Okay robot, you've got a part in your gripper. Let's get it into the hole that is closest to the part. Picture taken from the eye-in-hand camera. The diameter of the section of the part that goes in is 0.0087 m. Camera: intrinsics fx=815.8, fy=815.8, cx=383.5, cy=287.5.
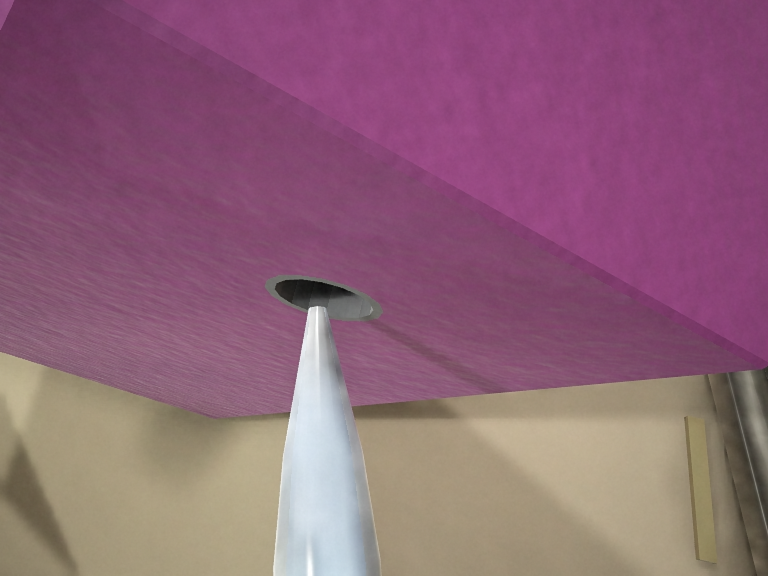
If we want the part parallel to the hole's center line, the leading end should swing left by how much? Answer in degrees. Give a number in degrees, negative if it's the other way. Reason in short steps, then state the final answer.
Leading end at (317, 308)
10 mm back along its center line: (321, 418)
If it were straight, that would be at (290, 415)
The difference has a component of 31.3 px right
At about 11.51 px/mm, that's 31.3 / 11.51 = 2.7 mm
Its tail end leans asin(2.7 / 10) = 16° that way, so its leading end points left
Answer: -16
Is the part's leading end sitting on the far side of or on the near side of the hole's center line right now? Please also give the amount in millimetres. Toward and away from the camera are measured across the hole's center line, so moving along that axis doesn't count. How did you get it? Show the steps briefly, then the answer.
Leading end at (317, 308), hole at (323, 299)
Gap along the axis ≈ 1.7 mm
Pushed straight in, it lands at (321, 291)
Its miss has a component of 7.0 px to the near side
Scale that way ≈ 3.36 px/mm
Offset = 7.0 / 3.36 = 2.1 mm
Answer: near side, 2.1 mm
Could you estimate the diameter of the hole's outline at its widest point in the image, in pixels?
100 px
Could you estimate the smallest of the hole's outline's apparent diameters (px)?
31 px
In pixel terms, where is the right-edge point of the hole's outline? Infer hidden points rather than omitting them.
(372, 311)
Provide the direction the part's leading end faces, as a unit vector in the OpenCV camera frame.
[-0.06, -0.95, 0.30]
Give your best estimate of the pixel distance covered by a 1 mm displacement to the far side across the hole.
3.3
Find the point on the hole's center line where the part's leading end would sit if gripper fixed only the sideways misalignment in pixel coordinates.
(319, 316)
